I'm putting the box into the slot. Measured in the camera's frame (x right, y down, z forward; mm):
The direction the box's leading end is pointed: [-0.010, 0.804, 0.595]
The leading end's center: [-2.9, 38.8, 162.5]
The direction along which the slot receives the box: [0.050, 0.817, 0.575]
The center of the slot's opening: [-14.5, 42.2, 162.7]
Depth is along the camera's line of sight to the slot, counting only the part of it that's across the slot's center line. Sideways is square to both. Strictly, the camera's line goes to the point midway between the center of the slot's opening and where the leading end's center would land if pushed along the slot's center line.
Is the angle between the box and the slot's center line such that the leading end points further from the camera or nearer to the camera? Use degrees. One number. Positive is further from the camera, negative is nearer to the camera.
2

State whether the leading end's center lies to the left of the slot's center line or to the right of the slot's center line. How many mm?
11.9 mm right

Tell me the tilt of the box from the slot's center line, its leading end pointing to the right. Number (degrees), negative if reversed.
-3
